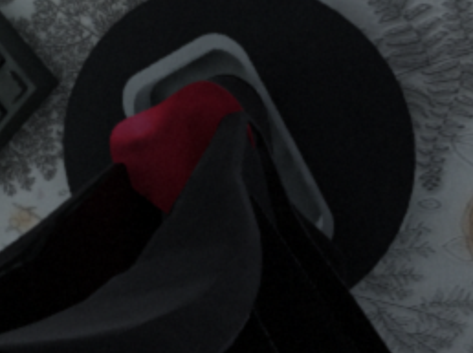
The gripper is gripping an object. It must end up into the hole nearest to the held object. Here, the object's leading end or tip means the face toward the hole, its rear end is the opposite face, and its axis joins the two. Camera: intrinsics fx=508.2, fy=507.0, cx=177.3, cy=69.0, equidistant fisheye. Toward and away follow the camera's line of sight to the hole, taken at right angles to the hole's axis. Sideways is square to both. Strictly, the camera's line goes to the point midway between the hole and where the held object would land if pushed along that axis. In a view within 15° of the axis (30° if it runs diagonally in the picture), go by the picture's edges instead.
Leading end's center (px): (239, 211)
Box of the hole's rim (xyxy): [122, 37, 334, 280]
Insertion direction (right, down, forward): [0.29, -0.10, 0.95]
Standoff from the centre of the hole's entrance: 28 mm
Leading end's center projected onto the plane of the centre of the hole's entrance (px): (254, 181)

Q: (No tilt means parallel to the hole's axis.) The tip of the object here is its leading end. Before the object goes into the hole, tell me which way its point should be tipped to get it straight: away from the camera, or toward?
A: Toward

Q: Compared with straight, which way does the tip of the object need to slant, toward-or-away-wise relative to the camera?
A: Toward the camera

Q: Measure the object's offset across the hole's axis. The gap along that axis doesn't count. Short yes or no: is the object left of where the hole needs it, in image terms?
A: No

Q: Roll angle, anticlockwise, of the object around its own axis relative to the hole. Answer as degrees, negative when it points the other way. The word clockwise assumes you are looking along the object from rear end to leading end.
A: 0.2
